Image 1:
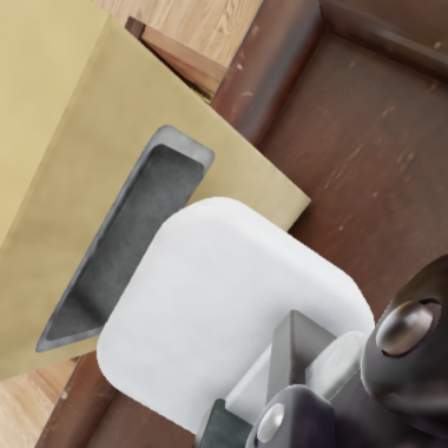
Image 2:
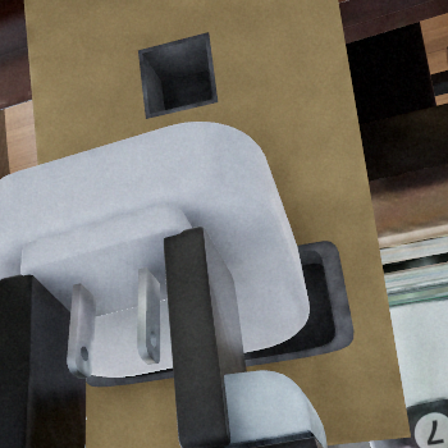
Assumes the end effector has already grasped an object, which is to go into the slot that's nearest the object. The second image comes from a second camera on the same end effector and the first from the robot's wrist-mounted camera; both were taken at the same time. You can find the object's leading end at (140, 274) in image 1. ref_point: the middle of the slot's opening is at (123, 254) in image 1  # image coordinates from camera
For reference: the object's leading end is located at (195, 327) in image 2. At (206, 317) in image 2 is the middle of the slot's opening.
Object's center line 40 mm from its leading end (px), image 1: (262, 355)
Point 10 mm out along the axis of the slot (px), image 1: (146, 276)
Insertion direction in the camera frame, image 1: [-0.71, -0.65, 0.26]
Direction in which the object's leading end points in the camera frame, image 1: [-0.83, -0.56, -0.05]
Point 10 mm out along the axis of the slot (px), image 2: (197, 312)
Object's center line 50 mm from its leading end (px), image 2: (111, 219)
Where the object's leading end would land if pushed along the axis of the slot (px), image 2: (204, 331)
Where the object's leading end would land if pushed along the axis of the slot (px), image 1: (116, 251)
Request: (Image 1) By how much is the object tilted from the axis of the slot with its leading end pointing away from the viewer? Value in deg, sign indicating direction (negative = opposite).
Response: -16
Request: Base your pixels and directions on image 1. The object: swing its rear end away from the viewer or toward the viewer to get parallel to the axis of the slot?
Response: Toward
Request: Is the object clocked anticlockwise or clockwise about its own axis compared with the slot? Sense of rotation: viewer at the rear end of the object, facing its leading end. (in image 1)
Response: Anticlockwise
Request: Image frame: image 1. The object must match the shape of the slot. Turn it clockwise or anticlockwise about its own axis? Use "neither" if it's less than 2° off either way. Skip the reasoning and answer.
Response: Clockwise
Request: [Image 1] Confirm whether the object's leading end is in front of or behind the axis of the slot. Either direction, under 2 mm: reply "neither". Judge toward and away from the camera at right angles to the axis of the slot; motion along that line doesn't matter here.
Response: In front
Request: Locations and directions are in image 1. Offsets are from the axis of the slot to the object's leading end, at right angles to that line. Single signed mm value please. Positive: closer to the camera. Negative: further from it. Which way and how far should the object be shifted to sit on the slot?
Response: -3.7
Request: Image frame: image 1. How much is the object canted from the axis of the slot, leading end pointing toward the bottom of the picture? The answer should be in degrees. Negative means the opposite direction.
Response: 11
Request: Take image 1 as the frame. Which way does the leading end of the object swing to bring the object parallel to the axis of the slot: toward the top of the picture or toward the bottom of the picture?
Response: Up
